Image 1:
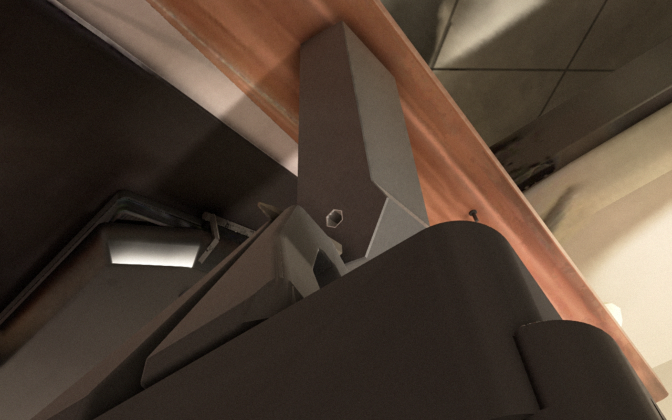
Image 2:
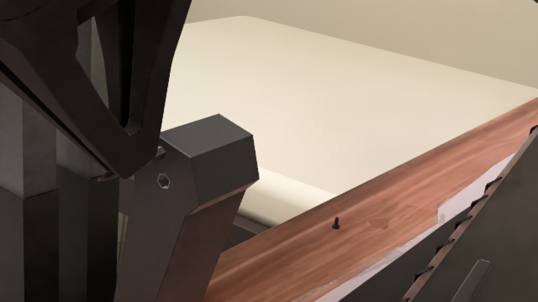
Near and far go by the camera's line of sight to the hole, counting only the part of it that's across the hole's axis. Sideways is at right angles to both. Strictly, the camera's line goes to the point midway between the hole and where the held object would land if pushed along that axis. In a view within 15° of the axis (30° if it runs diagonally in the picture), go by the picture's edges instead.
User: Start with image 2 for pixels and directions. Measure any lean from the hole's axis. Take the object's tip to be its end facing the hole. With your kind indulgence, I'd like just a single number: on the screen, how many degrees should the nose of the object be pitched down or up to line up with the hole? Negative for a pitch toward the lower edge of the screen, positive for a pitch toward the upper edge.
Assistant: -3.7°
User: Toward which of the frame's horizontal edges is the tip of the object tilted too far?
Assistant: Toward the top edge
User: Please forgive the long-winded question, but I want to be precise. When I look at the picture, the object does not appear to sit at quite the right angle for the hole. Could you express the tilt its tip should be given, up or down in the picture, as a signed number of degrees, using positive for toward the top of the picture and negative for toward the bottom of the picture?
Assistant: -3.7°
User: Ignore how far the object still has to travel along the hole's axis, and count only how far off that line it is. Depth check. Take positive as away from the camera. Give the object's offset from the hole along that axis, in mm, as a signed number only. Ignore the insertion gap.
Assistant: -7.0
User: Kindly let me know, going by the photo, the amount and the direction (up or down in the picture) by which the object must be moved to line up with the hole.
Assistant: Down, 9.3 mm
